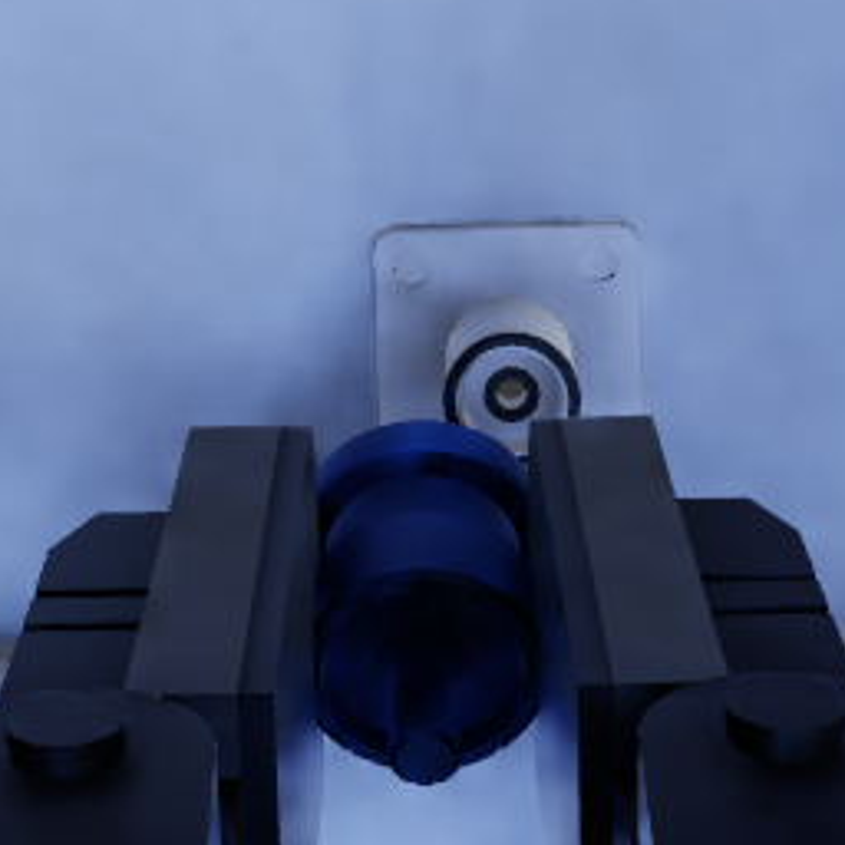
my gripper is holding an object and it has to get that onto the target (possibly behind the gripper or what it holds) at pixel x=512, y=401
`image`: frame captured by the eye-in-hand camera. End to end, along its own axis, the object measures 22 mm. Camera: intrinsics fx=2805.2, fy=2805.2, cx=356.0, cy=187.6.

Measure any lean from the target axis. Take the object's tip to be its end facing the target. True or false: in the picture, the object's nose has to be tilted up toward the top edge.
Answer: False
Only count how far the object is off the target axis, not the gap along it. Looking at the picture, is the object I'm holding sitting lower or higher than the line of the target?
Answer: lower
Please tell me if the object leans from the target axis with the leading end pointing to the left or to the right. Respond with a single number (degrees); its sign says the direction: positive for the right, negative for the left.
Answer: -1
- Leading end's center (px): (422, 520)
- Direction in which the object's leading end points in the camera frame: [0.02, -0.45, 0.89]
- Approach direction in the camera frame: [0.04, -0.12, 0.99]
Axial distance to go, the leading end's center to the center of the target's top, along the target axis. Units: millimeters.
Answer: Can't tell exactly from nearly end-on: probably 0 to 8 mm. A look from the side would settle it.
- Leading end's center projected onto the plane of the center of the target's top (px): (424, 500)
